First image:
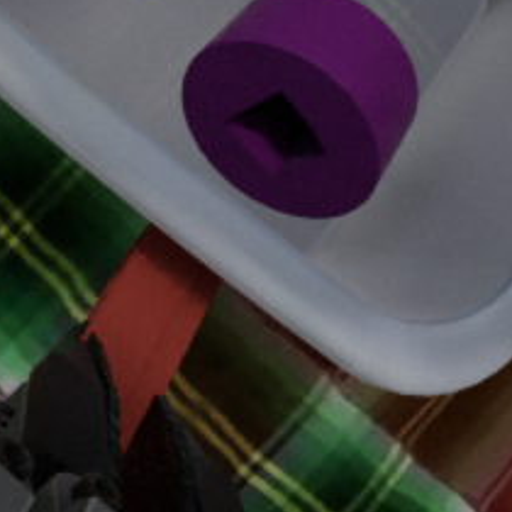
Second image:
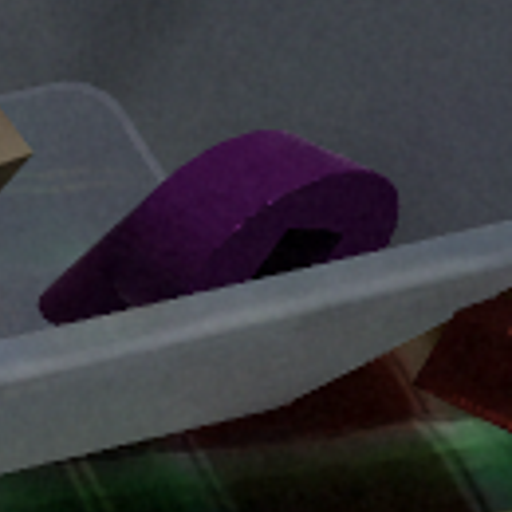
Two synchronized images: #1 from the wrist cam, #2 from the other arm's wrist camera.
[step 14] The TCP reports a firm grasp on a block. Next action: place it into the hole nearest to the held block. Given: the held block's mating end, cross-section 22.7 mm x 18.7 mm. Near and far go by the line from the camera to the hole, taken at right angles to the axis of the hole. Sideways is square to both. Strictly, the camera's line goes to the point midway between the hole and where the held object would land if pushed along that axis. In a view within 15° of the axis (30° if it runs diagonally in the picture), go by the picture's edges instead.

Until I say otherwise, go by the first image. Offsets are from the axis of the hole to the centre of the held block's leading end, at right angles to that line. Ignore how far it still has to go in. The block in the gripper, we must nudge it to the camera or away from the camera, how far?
Away from the camera, 7.8 mm.
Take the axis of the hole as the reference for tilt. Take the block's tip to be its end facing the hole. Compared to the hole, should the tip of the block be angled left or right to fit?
Right.
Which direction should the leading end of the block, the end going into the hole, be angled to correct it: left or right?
right
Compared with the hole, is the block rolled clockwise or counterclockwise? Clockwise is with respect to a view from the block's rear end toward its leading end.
Counterclockwise
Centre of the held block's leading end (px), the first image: (177, 256)
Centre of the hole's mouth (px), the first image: (275, 136)
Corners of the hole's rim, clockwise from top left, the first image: (223, 121), (281, 90), (330, 151), (269, 176)
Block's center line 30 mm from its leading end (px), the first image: (113, 368)
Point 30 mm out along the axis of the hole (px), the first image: (217, 210)
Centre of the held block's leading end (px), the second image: (464, 337)
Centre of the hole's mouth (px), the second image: (288, 268)
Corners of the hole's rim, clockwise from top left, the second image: (288, 228), (348, 230), (289, 307), (231, 305)
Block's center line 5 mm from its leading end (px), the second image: (485, 346)
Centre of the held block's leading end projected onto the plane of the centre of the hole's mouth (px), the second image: (297, 245)
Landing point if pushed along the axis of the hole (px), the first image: (285, 119)
